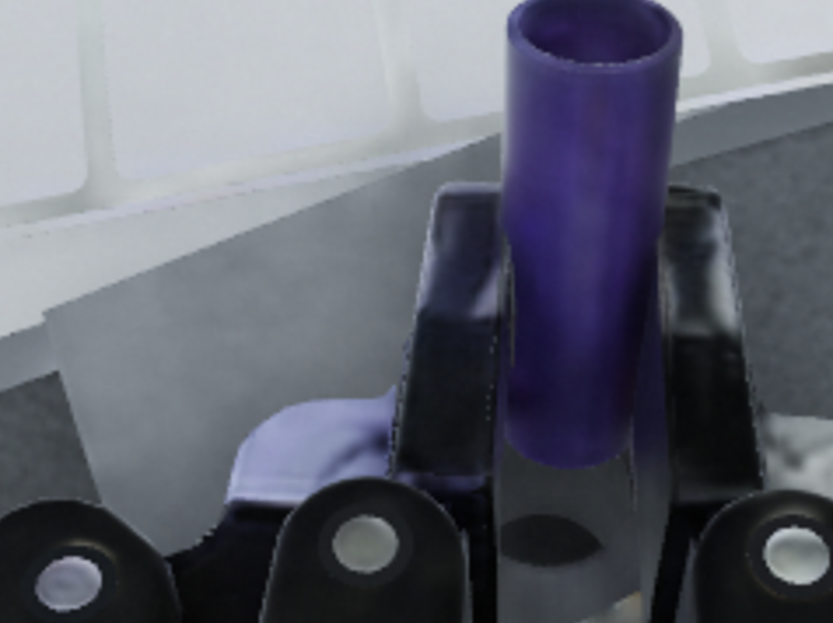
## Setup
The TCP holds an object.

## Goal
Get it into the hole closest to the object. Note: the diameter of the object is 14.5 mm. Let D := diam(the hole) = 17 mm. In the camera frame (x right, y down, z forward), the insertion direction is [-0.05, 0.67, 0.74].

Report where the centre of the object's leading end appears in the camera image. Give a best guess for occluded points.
(568, 416)
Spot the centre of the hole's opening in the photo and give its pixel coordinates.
(546, 488)
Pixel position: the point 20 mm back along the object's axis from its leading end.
(578, 269)
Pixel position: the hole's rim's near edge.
(541, 566)
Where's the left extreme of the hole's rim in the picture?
(462, 482)
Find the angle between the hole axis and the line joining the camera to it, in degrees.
24°
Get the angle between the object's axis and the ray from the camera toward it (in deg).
42°
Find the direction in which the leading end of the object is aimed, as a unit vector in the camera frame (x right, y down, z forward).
[-0.06, 0.83, 0.55]
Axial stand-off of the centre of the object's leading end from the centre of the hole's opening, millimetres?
3.1 mm
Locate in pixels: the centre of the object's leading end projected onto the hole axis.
(547, 476)
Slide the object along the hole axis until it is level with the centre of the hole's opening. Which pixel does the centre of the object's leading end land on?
(567, 430)
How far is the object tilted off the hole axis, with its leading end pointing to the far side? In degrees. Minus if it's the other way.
-14
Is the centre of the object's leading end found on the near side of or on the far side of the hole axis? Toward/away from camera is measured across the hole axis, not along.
far side
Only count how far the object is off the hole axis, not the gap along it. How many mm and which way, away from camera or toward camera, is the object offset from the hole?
6.9 mm away from the camera.
